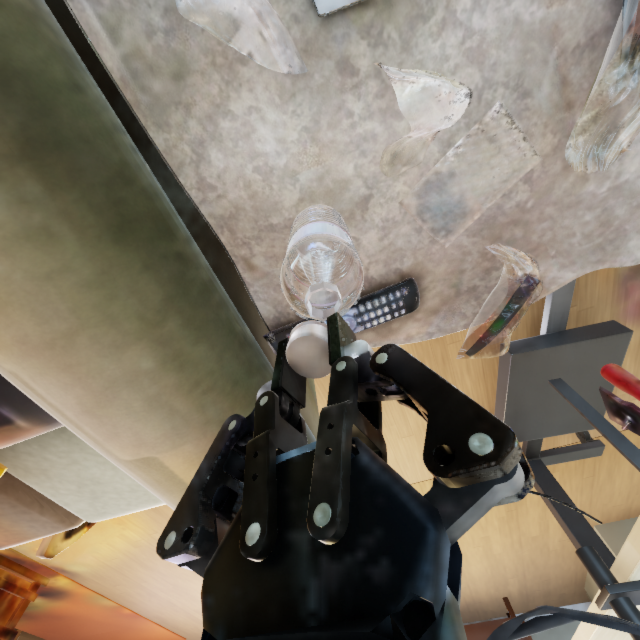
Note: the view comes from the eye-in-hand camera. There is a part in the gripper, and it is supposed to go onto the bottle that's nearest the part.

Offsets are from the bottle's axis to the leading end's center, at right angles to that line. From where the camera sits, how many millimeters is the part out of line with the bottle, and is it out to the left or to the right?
6.8 mm, to the left

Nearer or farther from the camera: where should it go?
nearer

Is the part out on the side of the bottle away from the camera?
Yes

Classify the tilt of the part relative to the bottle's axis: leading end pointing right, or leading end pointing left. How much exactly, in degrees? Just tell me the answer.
12 degrees right

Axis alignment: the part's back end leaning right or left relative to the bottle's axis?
left

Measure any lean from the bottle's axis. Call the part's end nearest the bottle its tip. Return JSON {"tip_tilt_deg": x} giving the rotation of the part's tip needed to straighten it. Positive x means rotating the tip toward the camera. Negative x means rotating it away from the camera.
{"tip_tilt_deg": 5}

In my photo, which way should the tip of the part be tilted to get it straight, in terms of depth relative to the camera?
Toward the camera

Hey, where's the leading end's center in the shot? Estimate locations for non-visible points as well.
(314, 344)

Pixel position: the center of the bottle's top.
(323, 304)

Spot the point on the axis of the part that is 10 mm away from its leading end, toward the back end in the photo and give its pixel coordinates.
(311, 353)

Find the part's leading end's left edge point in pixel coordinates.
(288, 342)

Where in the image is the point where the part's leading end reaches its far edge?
(315, 366)

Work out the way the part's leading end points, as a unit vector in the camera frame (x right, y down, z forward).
[0.19, -0.43, 0.88]

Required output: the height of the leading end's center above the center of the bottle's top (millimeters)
36.0

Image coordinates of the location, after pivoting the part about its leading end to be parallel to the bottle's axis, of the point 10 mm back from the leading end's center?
(315, 355)

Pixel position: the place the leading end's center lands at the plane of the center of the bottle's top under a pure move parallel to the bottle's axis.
(314, 313)
